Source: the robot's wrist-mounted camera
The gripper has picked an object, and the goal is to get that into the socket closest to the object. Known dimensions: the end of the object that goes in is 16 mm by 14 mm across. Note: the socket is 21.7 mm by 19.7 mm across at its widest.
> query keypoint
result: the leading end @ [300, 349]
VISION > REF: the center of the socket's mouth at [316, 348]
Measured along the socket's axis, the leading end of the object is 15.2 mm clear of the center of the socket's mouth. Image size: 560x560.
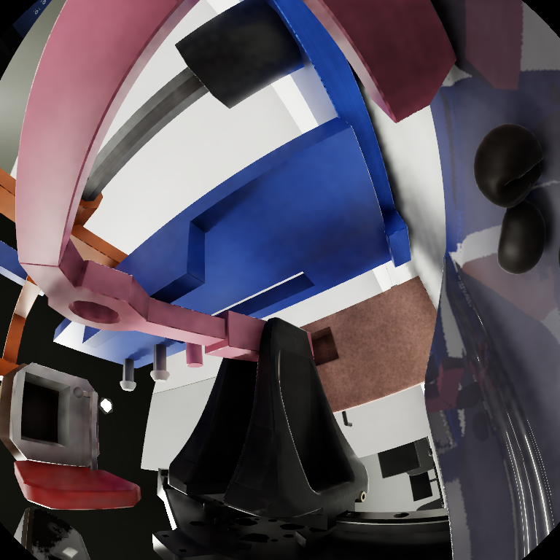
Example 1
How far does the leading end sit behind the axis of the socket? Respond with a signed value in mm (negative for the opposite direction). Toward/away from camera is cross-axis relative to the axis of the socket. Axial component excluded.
+1.6

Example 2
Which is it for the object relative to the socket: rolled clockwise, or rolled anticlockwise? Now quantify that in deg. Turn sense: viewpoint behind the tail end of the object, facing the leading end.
7.0 degrees clockwise

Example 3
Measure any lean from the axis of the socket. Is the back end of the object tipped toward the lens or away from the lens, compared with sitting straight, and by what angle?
Away from the lens, 9.9°

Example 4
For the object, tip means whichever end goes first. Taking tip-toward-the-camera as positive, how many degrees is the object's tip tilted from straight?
9.9 degrees

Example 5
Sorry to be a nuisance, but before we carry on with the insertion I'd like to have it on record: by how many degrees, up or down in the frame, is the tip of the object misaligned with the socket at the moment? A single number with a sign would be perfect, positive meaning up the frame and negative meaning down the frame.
+9.5°

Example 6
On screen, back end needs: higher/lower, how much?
Higher, 9.5°
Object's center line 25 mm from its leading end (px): [265, 343]
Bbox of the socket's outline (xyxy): [296, 326, 339, 370]
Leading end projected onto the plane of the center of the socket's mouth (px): [311, 354]
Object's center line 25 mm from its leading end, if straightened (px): [276, 338]
